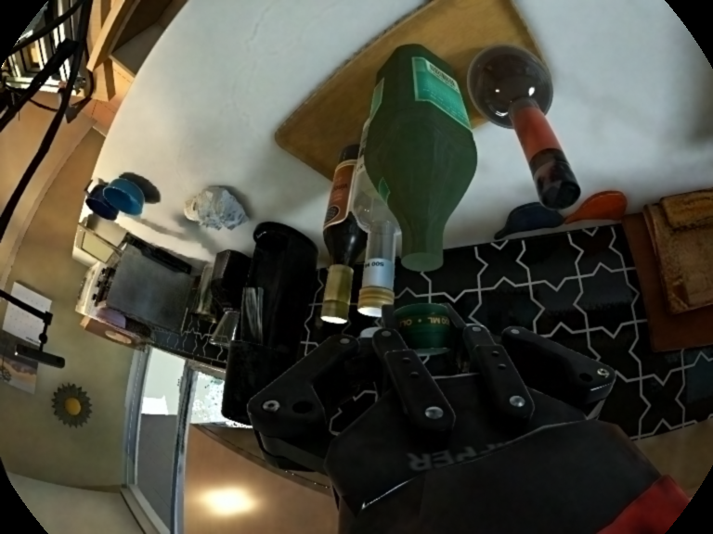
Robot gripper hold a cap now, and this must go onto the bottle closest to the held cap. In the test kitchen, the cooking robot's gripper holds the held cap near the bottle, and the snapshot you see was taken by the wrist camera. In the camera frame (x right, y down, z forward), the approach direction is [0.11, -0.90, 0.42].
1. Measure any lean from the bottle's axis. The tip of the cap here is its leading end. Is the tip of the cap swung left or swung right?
It's swung left.
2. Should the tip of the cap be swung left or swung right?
It should be swung right.
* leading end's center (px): [420, 311]
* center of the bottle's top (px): [422, 262]
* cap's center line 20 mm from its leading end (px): [422, 347]
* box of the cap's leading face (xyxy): [392, 302, 448, 318]
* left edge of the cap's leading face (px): [392, 313]
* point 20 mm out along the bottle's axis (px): [421, 294]
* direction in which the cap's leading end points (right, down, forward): [0.00, -0.90, 0.44]
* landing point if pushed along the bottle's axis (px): [421, 262]
